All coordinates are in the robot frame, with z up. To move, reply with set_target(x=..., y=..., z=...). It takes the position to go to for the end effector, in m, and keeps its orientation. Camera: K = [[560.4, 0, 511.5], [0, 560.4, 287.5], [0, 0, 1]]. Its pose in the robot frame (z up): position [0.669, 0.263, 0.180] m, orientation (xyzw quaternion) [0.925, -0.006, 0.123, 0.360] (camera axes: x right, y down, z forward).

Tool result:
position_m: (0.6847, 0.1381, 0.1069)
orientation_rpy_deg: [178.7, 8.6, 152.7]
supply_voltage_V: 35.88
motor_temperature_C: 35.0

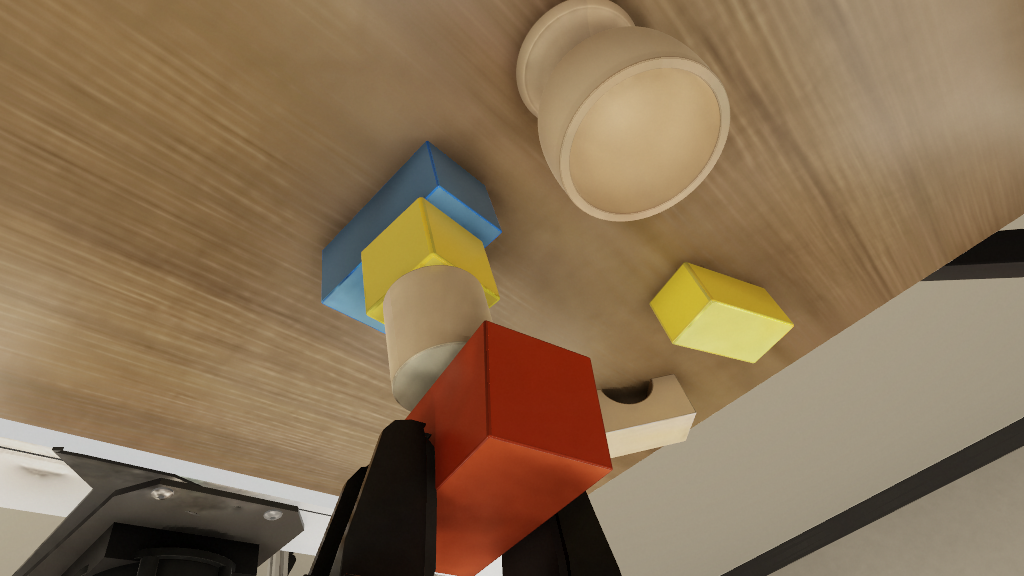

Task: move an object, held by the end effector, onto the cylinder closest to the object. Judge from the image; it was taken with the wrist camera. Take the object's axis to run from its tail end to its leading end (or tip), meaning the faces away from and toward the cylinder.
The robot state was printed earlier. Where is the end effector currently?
(0.6847, 0.1381, 0.1069)
